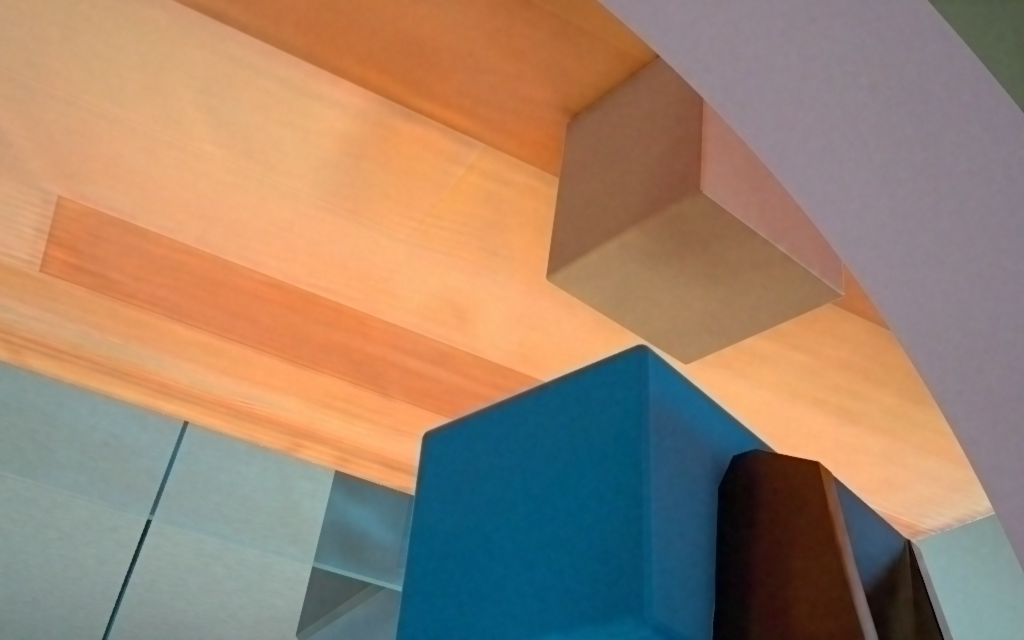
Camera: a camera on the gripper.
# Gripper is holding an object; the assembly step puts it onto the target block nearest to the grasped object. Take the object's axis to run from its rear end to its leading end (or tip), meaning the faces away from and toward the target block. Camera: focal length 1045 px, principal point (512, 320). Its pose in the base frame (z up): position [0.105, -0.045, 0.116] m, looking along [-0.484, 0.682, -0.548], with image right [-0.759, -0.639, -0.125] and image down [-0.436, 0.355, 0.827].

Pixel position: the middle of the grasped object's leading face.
(684, 499)
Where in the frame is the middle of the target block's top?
(692, 288)
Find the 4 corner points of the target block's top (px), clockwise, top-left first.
(540, 280), (700, 186), (850, 297), (685, 368)
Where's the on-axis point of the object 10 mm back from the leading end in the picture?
(687, 578)
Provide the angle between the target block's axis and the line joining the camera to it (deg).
54 degrees
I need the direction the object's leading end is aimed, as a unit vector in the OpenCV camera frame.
[0.06, -0.80, 0.60]
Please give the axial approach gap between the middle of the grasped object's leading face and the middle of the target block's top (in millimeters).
31.8 mm
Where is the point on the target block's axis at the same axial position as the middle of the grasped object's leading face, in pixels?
(684, 503)
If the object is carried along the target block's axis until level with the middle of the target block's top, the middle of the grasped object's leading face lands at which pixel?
(692, 283)
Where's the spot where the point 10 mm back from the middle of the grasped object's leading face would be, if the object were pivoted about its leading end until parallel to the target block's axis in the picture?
(681, 579)
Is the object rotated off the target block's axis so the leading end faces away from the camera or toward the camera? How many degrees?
Away, 3 degrees
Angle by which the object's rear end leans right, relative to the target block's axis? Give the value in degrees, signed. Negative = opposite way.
4
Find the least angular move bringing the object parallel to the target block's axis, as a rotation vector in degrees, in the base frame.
[-5, 1, 0]
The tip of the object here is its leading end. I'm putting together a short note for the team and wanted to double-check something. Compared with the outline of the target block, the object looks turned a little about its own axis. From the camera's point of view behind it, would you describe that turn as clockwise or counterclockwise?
Clockwise
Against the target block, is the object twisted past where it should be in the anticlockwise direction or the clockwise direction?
clockwise
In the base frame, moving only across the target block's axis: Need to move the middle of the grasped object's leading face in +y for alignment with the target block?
Yes
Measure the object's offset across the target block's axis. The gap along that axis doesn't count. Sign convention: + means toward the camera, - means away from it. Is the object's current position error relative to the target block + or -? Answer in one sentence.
The error is +.
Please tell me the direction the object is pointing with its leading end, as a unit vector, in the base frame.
[0.01, 0.08, -1.00]
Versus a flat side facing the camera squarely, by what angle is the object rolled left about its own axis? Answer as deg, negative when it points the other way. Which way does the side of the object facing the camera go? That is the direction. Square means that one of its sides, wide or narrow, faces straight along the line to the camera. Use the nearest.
32
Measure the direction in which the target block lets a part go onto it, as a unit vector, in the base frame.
[0.00, 0.00, -1.00]
